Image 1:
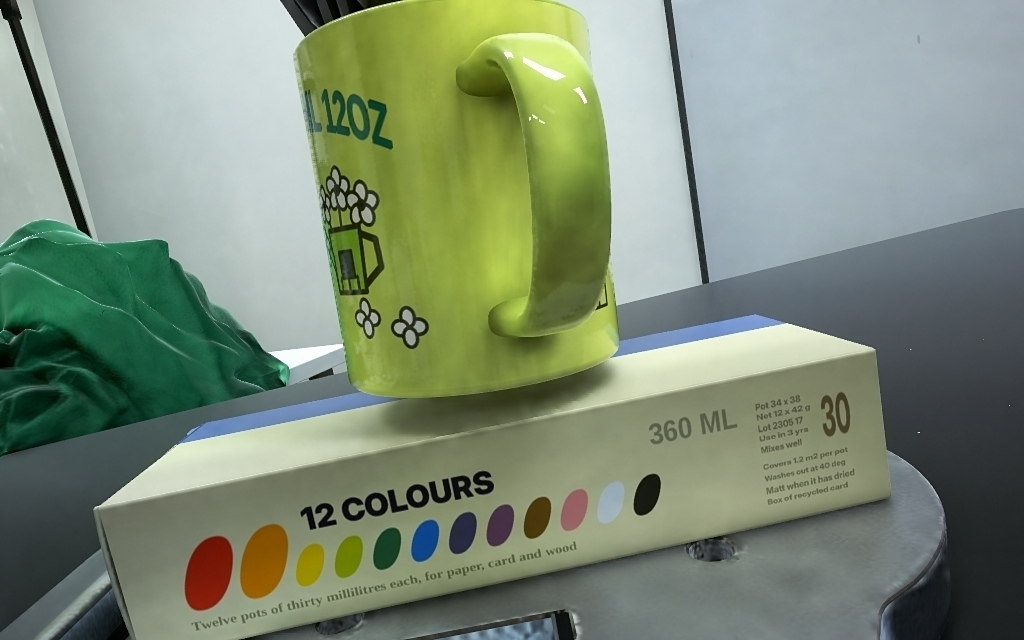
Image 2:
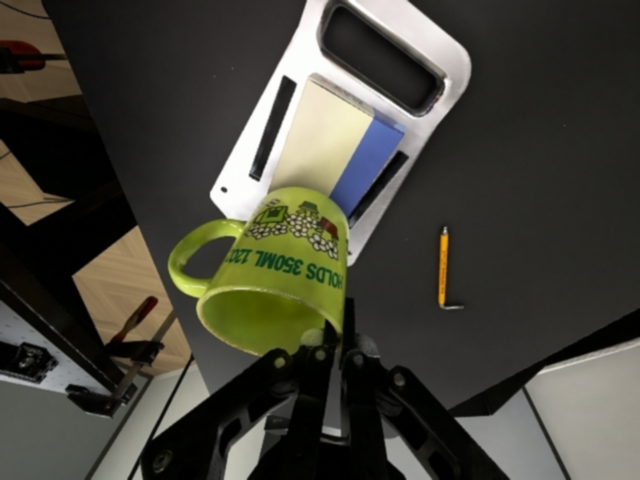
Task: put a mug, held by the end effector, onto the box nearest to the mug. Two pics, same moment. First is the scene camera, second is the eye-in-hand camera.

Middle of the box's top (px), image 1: x=489, y=391
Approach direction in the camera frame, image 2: [0.13, -0.62, 0.77]

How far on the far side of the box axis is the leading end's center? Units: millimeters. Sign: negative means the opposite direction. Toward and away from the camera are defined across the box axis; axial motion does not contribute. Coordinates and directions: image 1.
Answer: 3.3

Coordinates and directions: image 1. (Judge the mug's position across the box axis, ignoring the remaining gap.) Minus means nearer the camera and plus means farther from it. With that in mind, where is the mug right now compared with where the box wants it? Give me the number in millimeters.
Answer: +3.3 mm

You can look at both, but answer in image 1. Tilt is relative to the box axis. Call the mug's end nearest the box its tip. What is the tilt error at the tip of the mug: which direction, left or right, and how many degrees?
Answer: Left, 3.0°

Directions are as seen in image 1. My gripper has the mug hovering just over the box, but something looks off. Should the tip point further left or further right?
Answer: Further right.
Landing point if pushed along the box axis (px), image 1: x=490, y=388
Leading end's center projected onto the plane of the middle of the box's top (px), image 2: x=303, y=223

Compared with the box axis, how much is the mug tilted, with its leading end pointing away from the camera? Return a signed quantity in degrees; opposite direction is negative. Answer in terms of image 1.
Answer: -1.3

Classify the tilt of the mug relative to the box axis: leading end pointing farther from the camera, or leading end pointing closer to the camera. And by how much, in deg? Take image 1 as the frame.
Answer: 1.3° closer
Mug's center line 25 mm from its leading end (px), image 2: x=295, y=247
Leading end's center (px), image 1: x=486, y=363
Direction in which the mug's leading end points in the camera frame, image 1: [0.13, 0.98, 0.13]
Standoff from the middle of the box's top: 8.3 mm
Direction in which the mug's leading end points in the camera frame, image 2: [0.14, -0.67, 0.73]
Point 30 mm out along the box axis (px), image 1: x=471, y=297
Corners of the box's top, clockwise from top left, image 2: x=308, y=73, x=407, y=131, x=295, y=294, x=238, y=272
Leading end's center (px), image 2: x=301, y=228
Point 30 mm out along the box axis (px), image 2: x=292, y=241
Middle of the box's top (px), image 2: x=300, y=221
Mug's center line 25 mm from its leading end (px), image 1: x=475, y=284
